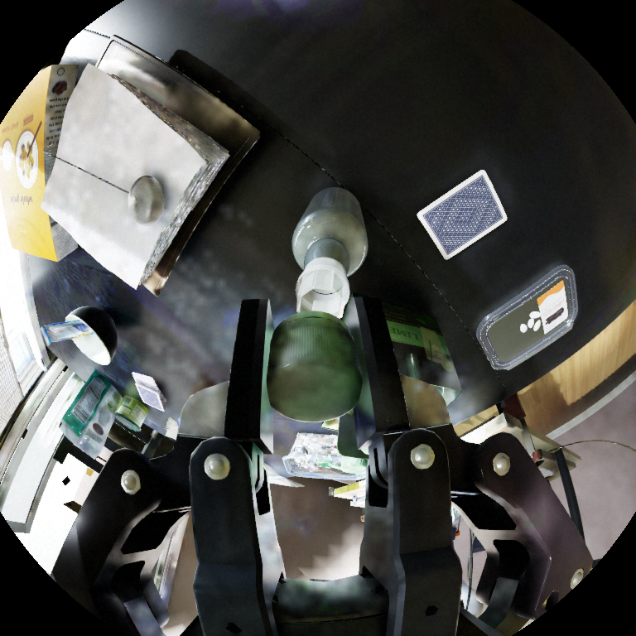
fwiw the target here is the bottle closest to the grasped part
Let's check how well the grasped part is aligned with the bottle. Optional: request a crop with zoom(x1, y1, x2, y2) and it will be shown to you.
zoom(200, 200, 460, 460)
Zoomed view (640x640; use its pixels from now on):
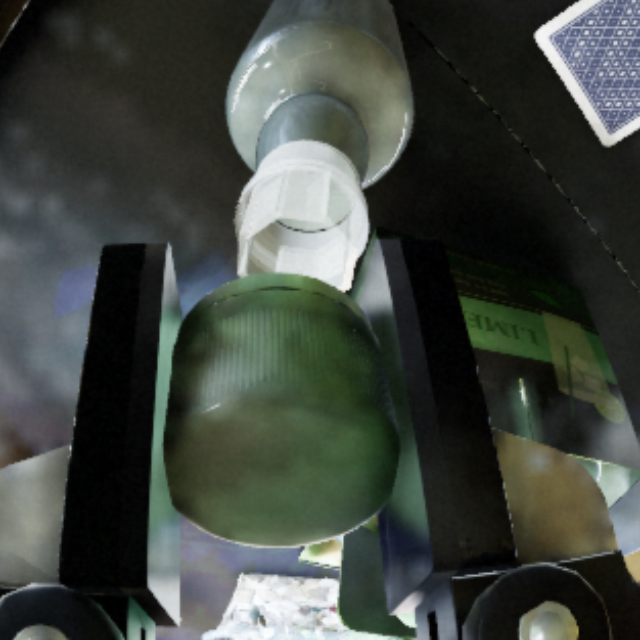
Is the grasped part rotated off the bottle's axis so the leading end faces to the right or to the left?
left
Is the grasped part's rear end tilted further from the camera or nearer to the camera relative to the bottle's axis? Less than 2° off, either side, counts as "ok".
nearer
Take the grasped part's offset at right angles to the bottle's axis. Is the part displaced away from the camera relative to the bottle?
No
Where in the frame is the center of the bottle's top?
x=296, y=262
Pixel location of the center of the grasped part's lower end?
x=275, y=357
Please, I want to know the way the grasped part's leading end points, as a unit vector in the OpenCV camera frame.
[-0.05, -0.55, 0.84]
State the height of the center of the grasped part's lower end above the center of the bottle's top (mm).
29.4 mm
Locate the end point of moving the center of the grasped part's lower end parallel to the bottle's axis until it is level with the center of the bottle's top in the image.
x=296, y=229
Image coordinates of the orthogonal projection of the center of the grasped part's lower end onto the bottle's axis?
x=275, y=393
